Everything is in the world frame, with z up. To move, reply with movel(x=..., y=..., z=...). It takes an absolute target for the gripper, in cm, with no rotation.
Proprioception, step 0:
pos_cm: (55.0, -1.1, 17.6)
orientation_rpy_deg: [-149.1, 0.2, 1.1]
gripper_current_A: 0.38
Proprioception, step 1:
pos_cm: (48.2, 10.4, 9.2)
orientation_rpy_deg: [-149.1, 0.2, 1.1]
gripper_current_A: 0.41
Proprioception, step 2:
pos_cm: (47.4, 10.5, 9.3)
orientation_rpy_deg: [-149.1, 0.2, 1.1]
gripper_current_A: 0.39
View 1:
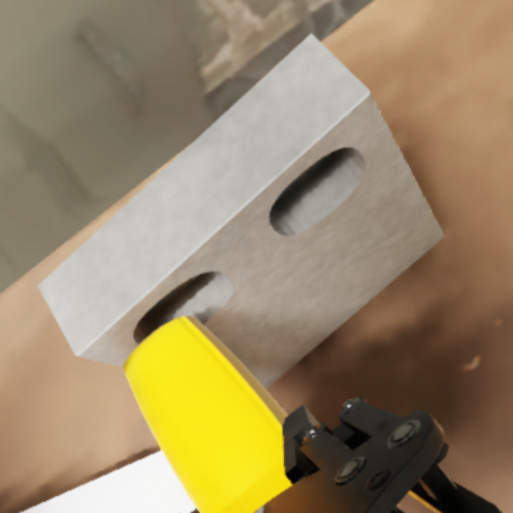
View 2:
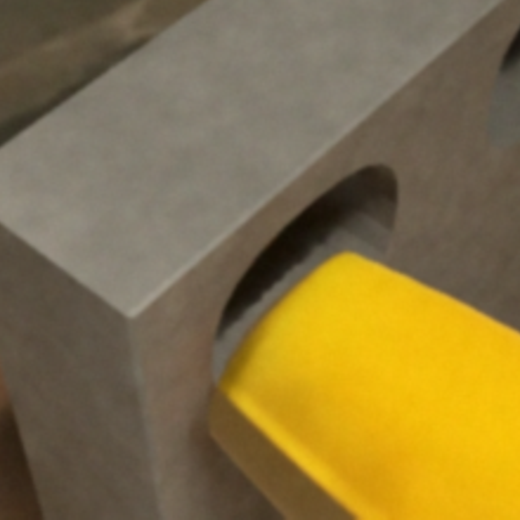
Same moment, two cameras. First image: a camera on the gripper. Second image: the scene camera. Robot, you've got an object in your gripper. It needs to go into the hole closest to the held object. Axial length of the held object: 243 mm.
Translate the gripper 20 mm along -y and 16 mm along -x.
movel(x=45.8, y=8.5, z=9.3)

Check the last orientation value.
[-149.1, 0.2, 1.1]

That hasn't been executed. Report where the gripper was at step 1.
(48.2, 10.4, 9.2)
